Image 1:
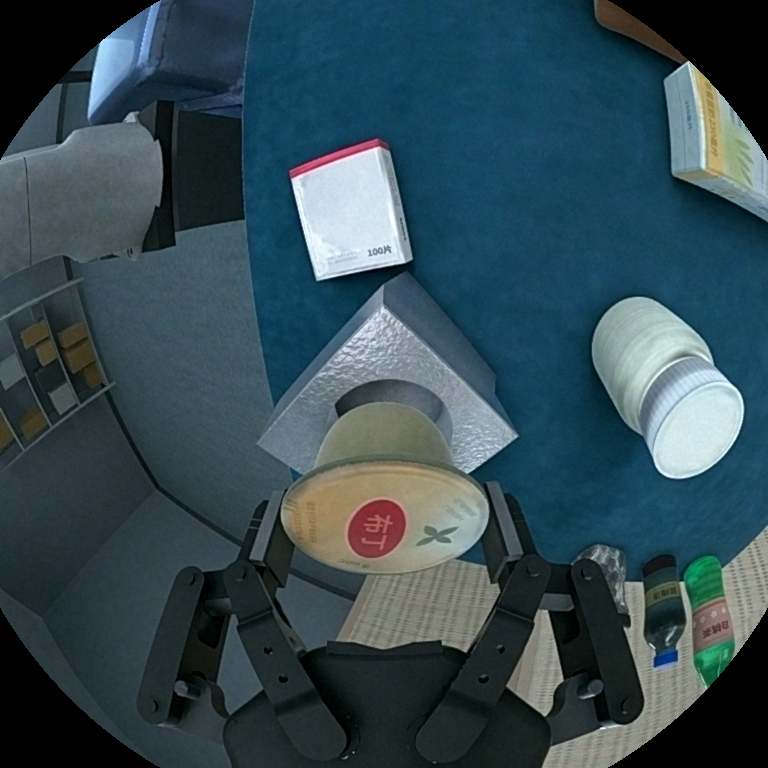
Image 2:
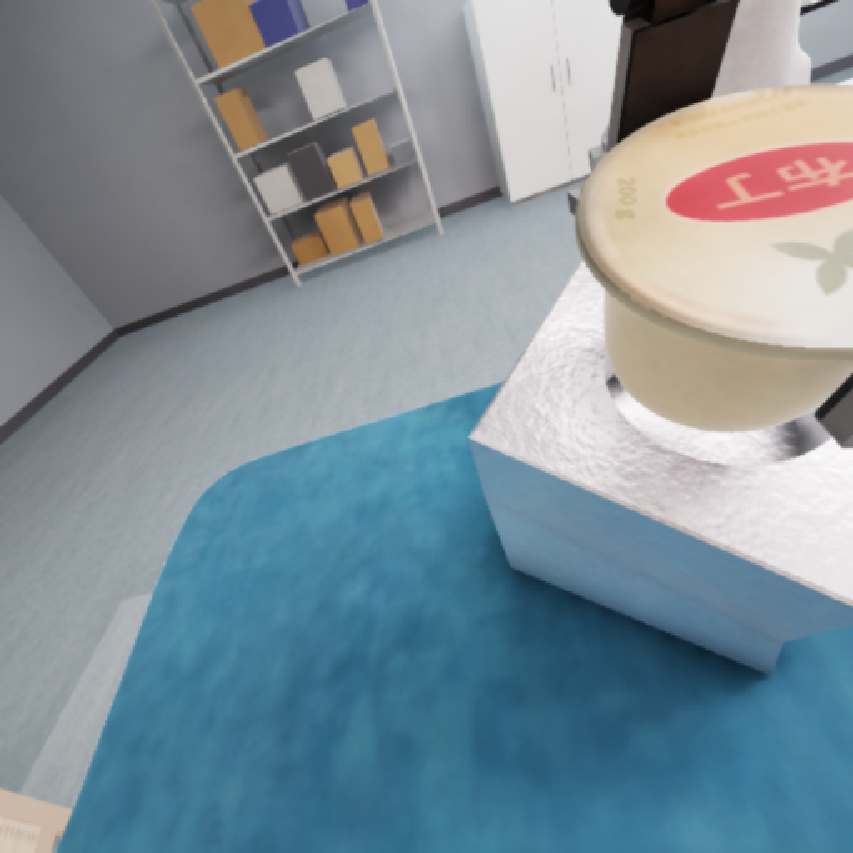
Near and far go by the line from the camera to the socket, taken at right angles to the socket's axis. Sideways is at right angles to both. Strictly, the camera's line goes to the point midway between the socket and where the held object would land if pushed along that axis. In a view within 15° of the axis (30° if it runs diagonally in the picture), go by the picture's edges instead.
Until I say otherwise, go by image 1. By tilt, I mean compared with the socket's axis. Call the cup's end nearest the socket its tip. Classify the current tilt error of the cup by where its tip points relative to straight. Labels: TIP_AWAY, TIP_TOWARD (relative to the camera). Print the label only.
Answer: TIP_TOWARD
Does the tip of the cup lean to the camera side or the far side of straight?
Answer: It leans to the camera side, by 1.5°.
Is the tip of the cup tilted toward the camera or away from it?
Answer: toward
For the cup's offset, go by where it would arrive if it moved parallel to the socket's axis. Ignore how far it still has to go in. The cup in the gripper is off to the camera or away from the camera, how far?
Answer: Away from the camera, 3 mm.
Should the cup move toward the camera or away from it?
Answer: toward
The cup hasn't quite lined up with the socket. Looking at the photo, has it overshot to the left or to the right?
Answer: It has overshot to the left.
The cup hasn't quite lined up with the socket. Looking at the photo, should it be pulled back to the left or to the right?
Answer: It should be pulled back to the right.
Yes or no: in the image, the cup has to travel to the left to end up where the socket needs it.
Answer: No
